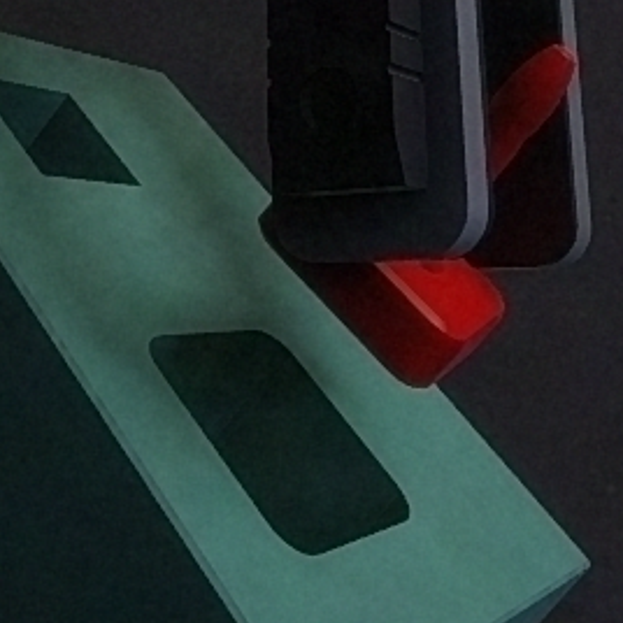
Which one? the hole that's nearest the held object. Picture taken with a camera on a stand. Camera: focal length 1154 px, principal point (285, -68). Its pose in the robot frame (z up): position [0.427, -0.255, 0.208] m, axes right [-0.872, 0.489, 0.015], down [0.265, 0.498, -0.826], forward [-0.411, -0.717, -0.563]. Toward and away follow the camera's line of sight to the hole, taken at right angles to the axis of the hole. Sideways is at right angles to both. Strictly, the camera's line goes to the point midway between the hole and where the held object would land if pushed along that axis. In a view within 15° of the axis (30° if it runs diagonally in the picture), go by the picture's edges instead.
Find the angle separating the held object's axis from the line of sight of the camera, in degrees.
70

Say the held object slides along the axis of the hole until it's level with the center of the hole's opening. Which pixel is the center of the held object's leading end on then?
(268, 407)

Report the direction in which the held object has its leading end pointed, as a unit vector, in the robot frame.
[0.67, -0.02, -0.74]

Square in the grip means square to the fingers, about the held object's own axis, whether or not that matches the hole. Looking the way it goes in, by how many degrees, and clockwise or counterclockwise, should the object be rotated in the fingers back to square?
It should be rotated 12° clockwise back to square.

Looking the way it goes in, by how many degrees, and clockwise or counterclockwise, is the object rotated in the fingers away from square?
It's rotated 12° counterclockwise away from square.

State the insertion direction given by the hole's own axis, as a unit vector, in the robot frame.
[0.68, 0.00, -0.74]

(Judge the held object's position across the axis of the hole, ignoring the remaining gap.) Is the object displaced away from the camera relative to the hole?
Yes

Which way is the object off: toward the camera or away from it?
Away from the camera, 1.5 mm.

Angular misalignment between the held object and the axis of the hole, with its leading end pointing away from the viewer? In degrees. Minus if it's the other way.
1

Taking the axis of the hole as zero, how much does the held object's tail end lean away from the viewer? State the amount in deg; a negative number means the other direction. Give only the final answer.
-1

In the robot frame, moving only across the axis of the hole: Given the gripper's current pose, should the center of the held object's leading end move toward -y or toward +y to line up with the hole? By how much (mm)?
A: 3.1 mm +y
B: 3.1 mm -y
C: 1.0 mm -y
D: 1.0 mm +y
A

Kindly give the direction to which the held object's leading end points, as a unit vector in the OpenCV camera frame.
[-0.61, 0.78, 0.16]

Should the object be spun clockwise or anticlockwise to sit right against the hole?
clockwise

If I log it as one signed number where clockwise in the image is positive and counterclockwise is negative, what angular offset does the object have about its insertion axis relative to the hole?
-11°

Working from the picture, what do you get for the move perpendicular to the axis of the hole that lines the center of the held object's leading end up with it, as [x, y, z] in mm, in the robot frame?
[-0.1, 3.1, -0.1]

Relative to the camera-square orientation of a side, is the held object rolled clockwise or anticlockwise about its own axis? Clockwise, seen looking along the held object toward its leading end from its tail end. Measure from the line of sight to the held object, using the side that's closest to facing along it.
clockwise

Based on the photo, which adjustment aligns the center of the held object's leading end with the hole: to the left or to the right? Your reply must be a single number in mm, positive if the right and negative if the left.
2.7

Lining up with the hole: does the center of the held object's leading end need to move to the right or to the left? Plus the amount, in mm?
2.7 mm right

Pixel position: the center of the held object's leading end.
(364, 290)

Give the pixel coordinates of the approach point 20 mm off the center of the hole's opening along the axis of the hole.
(388, 300)

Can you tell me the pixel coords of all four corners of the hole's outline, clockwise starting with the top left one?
(135, 336), (272, 328), (422, 515), (296, 563)
